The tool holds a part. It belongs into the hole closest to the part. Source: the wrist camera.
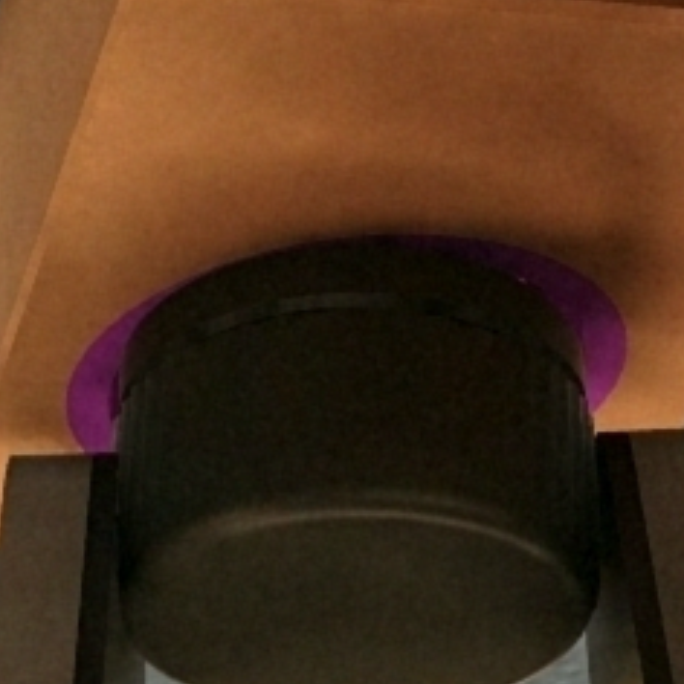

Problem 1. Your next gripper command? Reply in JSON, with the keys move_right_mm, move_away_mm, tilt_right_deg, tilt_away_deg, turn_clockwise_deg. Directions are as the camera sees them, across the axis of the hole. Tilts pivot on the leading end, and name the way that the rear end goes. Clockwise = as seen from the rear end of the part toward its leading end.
{"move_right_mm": -0.3, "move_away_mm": 5.7, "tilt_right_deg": 6, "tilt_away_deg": 4, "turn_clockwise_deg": 0}
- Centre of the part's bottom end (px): (352,372)
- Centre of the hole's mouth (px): (349,386)
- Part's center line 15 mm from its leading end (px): (355,589)
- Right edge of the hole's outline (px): (587,353)
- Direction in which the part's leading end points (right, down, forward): [-0.02, -0.79, 0.62]
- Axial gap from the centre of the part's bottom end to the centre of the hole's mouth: 2.1 mm
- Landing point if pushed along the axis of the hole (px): (348,343)
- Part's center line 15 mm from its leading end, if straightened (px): (383,593)
